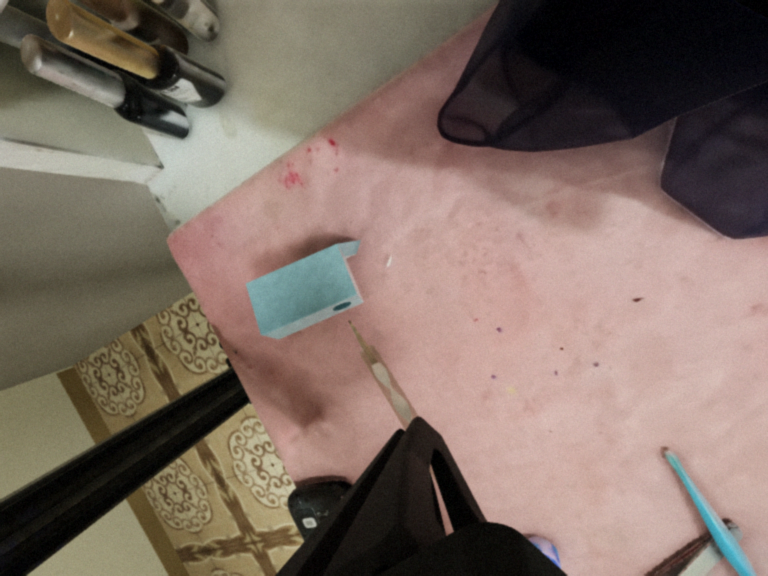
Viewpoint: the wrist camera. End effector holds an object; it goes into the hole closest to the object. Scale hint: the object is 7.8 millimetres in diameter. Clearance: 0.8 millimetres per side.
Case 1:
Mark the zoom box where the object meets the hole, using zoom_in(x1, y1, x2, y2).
zoom_in(300, 260, 420, 380)
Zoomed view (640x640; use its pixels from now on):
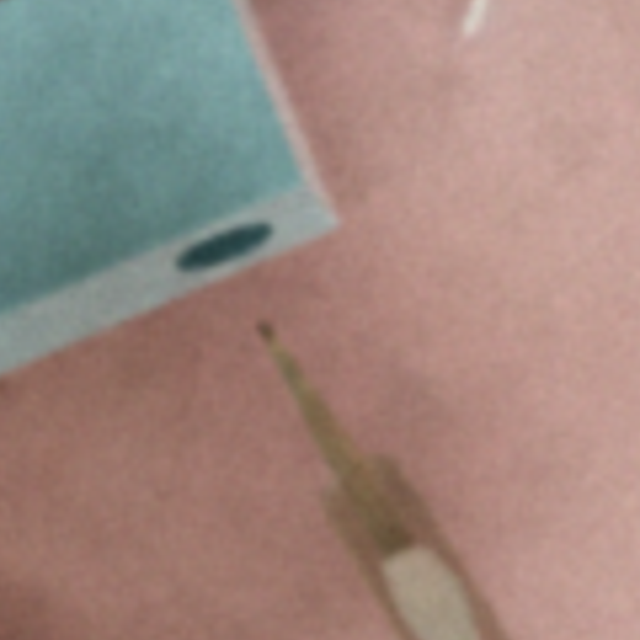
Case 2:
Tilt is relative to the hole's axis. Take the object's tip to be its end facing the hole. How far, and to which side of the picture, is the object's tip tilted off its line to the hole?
9° to the left
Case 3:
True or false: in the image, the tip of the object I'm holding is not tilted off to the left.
False
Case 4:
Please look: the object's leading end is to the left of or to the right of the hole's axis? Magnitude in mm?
right, 0.6 mm
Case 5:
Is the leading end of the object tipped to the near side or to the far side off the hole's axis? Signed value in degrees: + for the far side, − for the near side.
10
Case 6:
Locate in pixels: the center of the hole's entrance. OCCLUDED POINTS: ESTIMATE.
(224, 247)
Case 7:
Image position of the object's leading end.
(261, 323)
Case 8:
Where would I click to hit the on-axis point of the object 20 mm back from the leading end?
(373, 506)
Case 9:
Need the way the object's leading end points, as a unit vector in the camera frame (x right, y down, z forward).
[-0.53, -0.74, 0.41]
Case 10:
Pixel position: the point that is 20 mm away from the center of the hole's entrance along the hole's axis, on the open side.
(302, 449)
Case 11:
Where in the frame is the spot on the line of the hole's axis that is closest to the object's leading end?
(255, 327)
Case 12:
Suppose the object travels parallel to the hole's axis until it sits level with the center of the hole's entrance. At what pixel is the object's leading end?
(230, 244)
